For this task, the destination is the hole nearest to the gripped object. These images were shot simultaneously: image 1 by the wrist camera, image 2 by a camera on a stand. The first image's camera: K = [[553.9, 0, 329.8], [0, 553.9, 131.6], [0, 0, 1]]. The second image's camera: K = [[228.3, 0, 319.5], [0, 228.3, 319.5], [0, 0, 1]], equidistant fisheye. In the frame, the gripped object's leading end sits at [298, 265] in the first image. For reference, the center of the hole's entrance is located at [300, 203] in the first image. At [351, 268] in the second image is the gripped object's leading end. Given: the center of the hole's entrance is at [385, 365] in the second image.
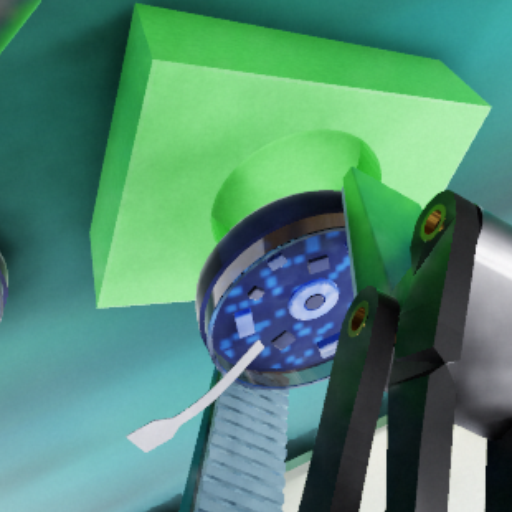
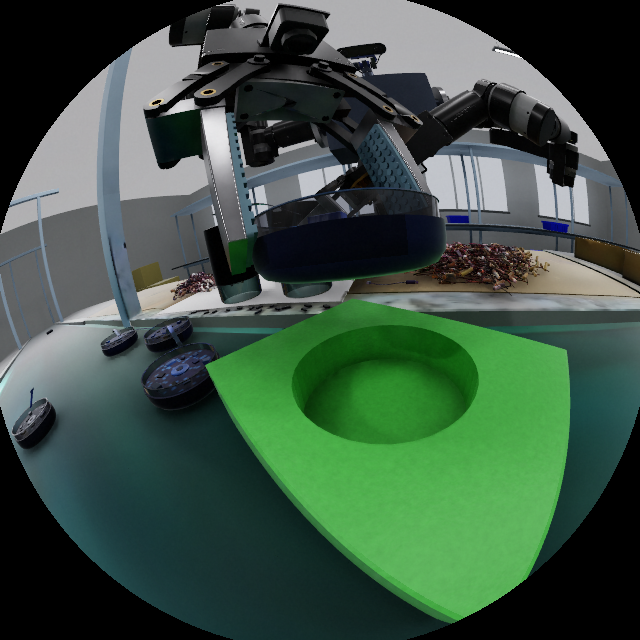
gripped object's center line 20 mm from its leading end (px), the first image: [319, 313]
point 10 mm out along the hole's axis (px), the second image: [384, 341]
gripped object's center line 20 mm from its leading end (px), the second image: [344, 212]
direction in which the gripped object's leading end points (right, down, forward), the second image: [0.14, 0.94, 0.30]
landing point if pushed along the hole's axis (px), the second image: [360, 349]
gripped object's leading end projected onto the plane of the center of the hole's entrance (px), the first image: [266, 196]
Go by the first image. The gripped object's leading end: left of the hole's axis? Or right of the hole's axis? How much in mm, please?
9.8 mm left
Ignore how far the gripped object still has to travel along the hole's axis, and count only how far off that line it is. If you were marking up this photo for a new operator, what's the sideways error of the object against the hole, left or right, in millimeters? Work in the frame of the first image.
Left, 9.8 mm
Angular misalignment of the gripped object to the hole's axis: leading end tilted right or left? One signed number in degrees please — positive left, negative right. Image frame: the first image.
0
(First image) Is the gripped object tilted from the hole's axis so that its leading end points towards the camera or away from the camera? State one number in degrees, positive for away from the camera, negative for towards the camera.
5
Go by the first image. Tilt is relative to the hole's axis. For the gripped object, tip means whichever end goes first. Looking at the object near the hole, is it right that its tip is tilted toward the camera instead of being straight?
No
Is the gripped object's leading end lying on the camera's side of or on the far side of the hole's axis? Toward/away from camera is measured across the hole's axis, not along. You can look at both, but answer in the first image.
camera's side
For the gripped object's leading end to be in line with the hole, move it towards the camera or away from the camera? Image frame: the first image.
away
